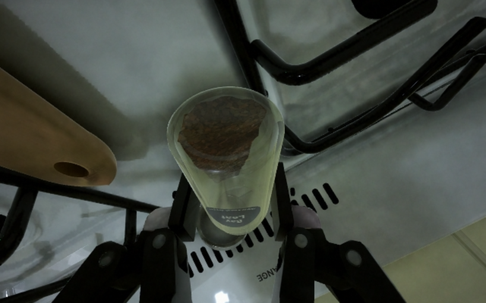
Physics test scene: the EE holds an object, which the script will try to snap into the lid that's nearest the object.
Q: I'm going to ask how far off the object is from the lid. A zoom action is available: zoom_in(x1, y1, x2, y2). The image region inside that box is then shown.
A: zoom_in(120, 90, 330, 300)
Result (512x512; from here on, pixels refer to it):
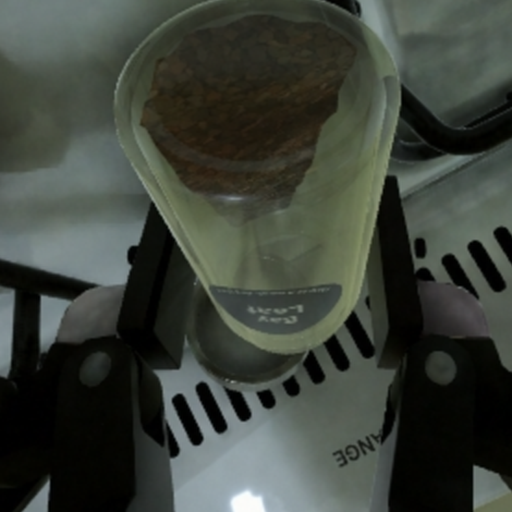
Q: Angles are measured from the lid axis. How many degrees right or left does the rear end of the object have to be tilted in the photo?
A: 5° right.
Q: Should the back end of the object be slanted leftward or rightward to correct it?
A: It should be slanted rightward.
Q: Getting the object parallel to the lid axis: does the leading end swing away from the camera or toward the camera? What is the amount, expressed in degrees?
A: Toward, 1°
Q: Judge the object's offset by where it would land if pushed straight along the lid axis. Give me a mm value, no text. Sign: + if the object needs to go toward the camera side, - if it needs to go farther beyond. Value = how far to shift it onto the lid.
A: 2
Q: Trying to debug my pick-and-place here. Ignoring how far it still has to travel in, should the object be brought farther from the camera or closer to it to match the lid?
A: Closer
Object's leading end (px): [288, 287]
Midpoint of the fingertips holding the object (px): [280, 193]
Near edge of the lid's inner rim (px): [250, 376]
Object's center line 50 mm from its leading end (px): [275, 208]
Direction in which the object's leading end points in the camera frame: [0.04, 0.58, 0.81]
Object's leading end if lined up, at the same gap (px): [249, 293]
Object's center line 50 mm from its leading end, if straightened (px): [295, 205]
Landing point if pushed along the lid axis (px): [286, 305]
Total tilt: 5°
